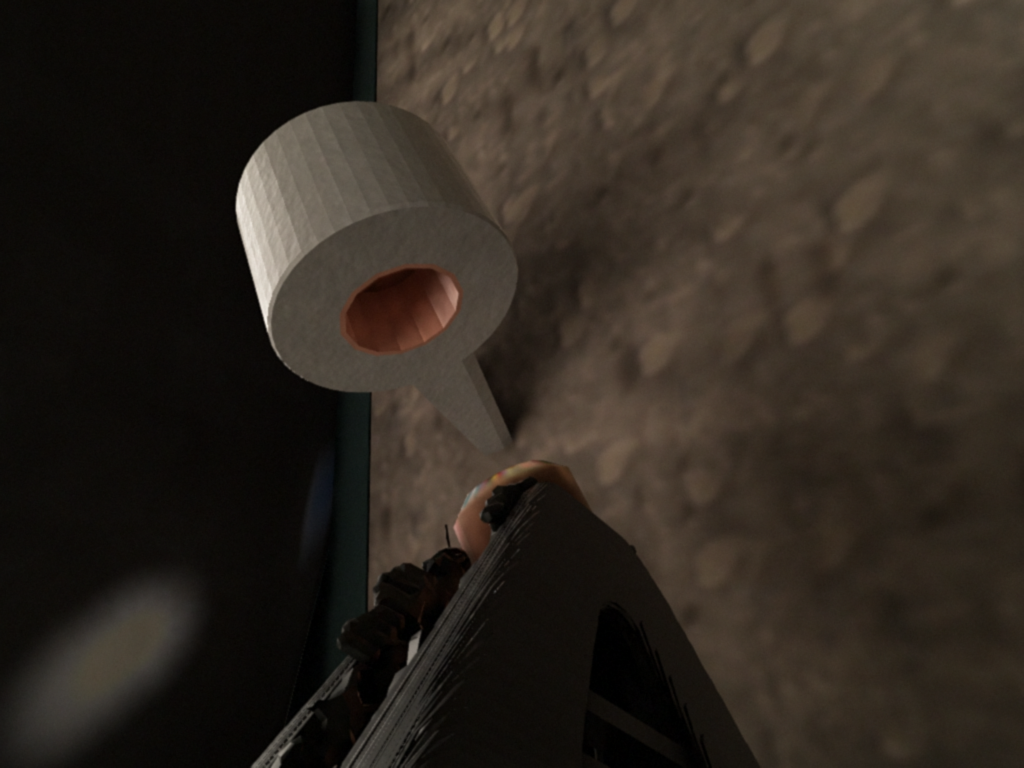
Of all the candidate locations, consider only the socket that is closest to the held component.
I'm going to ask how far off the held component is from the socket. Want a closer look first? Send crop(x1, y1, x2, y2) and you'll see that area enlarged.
crop(180, 180, 620, 620)
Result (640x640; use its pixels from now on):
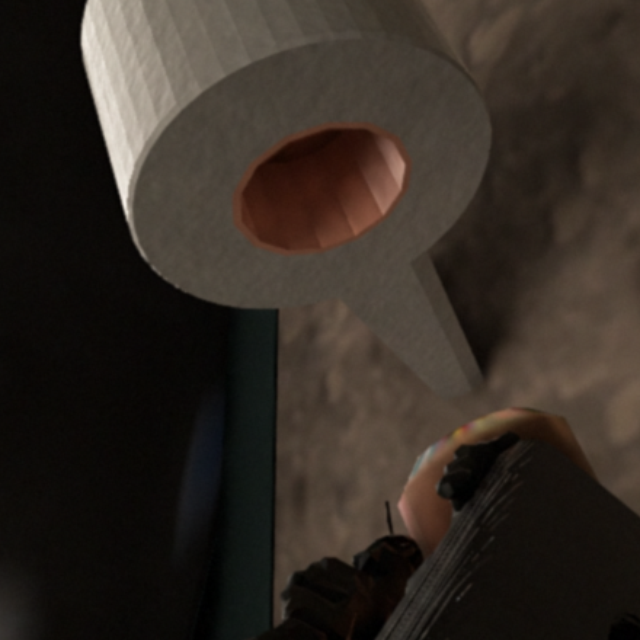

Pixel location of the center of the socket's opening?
[325, 192]

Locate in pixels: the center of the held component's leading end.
[473, 440]

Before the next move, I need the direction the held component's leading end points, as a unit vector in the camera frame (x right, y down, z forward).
[-0.43, -0.80, 0.42]

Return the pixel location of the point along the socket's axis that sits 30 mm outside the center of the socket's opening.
[431, 429]

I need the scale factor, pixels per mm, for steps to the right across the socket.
9.5

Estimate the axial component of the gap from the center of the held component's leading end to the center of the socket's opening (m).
0.0327

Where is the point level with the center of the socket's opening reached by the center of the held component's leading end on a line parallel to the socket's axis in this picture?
[350, 181]

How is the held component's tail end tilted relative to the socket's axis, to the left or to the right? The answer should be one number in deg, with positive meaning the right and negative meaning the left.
0

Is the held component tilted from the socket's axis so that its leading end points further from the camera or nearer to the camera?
Nearer

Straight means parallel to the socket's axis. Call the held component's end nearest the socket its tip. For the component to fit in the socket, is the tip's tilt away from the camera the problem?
No
